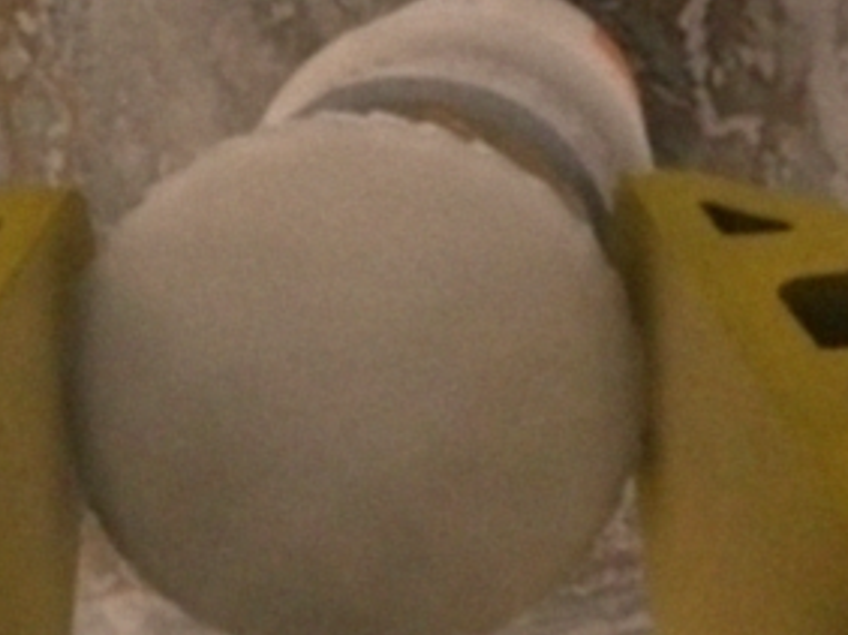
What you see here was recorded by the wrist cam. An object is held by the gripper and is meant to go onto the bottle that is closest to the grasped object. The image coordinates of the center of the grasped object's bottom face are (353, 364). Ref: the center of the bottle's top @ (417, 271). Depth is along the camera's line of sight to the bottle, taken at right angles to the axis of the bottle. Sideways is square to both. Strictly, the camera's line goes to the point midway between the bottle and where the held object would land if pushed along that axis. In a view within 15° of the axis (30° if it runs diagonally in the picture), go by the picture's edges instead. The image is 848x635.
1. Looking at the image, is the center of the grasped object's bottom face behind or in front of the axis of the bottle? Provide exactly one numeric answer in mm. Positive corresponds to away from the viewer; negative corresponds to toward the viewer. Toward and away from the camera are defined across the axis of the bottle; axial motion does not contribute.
6
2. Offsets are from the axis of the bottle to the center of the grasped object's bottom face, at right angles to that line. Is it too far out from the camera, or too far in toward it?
Too far out from the camera, 6 mm.
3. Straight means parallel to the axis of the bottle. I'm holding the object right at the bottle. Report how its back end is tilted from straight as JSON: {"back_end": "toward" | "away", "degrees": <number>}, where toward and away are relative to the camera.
{"back_end": "toward", "degrees": 12}
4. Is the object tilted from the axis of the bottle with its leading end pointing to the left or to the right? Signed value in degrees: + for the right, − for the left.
-5
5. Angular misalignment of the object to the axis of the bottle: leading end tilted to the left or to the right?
left
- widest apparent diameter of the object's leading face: 517 px
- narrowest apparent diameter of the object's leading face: 483 px
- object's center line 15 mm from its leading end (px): (352, 406)
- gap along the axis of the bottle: 12 mm
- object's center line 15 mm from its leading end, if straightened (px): (312, 434)
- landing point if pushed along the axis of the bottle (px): (379, 319)
